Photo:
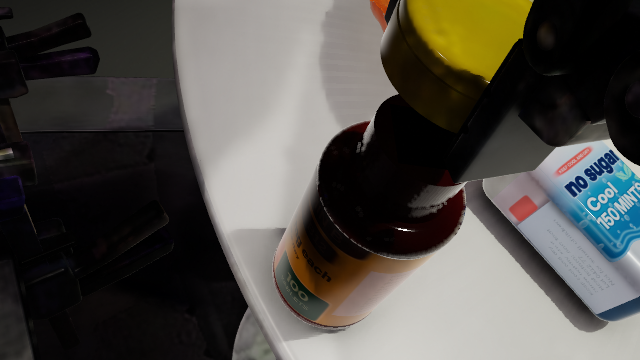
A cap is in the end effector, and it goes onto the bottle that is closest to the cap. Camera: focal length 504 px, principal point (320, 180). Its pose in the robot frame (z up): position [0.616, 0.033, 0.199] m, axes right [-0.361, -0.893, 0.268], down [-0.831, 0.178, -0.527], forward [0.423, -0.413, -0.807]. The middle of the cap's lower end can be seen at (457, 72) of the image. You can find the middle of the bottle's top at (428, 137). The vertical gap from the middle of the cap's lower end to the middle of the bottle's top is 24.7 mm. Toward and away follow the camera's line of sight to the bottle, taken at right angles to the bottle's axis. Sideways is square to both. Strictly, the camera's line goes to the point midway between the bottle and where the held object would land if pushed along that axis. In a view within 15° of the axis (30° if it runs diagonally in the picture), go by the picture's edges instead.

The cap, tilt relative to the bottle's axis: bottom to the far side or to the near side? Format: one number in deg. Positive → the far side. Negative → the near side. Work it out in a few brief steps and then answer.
If it were straight, the cap would be seen about 54° from end-on
It's seen about 55° from end-on
Its top leans 55 - 54 = 1° to the far side, so its bottom points to the near side
Final answer: -1
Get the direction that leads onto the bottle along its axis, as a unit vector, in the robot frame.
[0.00, 0.00, -1.00]
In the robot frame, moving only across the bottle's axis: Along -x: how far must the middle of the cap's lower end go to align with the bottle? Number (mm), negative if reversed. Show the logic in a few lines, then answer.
Move right ≈ 3.7 mm, along [-0.82, -0.57, 0.00]
Move to the far side ≈ 2.4 mm, along [0.57, -0.82, 0.00]
x: 3.7 × -0.82 + 2.4 × 0.57 = -1.7 mm
Final answer: 1.7
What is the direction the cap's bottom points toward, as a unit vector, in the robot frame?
[0.00, 0.02, -1.00]
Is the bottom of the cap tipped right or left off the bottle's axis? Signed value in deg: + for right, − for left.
-1
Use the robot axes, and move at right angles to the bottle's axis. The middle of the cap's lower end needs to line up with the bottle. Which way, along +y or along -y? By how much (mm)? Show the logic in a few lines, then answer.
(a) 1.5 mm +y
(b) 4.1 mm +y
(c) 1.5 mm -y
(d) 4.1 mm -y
Move right ≈ 3.7 mm, along [-0.82, -0.57, 0.00]
Move to the far side ≈ 2.4 mm, along [0.57, -0.82, 0.00]
y: 3.7 × -0.57 + 2.4 × -0.82 = -4.1 mm
Final answer: d
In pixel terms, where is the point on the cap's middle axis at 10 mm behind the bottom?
(480, 40)
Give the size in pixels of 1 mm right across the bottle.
3.6
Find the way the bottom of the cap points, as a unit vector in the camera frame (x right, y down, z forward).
[-0.29, 0.53, 0.80]
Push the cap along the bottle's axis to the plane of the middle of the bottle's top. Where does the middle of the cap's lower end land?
(414, 134)
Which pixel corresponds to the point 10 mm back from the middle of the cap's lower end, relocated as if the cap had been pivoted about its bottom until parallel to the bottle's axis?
(479, 40)
